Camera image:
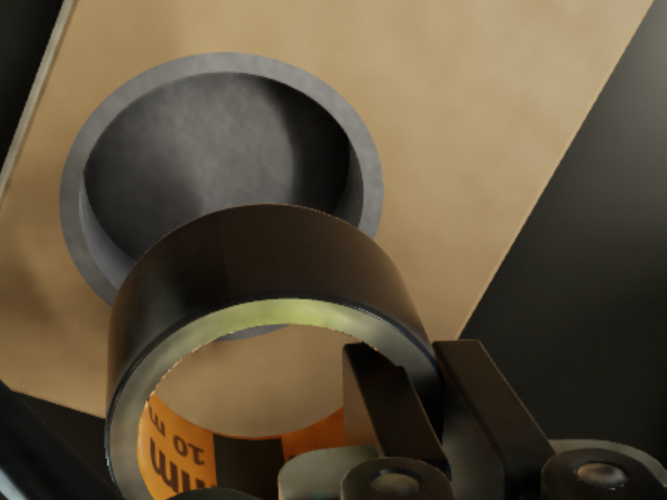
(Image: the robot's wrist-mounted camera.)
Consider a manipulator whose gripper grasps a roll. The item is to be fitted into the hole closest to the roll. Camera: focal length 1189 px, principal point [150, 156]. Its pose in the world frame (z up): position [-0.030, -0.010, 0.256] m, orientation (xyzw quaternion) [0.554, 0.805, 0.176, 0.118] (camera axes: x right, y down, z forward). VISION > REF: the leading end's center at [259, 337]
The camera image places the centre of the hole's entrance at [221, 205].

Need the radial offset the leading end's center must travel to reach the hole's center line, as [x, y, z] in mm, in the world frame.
[-6.9, -7.5, 0.0]
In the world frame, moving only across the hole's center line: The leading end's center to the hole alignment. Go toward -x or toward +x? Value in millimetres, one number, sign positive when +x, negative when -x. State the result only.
-6.9
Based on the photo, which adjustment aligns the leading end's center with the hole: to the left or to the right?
left
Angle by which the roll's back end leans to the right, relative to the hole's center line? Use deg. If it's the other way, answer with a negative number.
0
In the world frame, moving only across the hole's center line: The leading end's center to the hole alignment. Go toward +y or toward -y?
-y
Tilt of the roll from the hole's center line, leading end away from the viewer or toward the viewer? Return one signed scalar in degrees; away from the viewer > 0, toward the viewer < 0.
-1
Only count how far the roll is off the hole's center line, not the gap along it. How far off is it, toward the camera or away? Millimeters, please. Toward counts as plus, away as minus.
-9.7 mm
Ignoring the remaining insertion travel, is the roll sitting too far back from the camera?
Yes.
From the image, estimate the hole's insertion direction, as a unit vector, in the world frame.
[0.00, 0.00, -1.00]
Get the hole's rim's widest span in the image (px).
285 px
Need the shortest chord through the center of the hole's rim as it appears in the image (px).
251 px
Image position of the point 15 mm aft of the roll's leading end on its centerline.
[268, 395]
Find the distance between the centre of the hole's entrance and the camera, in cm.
20.5 cm
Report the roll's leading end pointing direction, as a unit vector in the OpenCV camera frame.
[0.00, -0.42, 0.91]
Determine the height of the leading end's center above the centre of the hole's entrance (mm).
27.0 mm
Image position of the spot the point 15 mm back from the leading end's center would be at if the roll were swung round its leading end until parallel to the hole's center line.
[269, 394]
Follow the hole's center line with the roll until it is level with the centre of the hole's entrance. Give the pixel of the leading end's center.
[246, 252]
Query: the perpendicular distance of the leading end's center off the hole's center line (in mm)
10.2 mm
